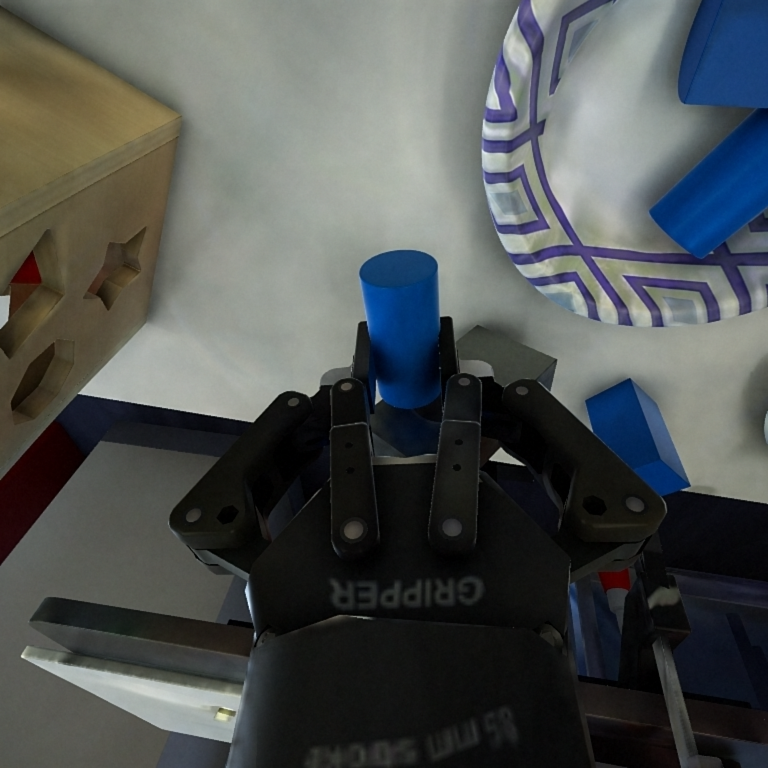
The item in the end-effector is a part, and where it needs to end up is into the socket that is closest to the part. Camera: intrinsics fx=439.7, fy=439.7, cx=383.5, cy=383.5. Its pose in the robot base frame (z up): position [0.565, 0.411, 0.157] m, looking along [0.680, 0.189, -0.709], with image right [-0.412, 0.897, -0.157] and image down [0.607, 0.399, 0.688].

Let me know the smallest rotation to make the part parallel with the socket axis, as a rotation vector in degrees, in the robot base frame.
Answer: [0, 1, -1]
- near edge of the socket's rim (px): [444, 422]
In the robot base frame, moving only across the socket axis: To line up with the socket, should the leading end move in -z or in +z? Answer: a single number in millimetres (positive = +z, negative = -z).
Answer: -2.6
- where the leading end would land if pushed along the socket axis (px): [411, 401]
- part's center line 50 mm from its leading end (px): [400, 290]
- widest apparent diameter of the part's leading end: 64 px
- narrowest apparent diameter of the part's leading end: 43 px
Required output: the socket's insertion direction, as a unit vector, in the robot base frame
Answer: [0.86, 0.50, 0.00]
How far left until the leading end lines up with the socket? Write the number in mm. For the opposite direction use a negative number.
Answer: -14.8
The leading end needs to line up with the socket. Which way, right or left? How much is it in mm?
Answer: right, 14.8 mm
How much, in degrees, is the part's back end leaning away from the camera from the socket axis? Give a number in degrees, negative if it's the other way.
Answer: 1
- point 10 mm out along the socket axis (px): [442, 383]
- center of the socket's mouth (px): [442, 398]
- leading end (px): [410, 386]
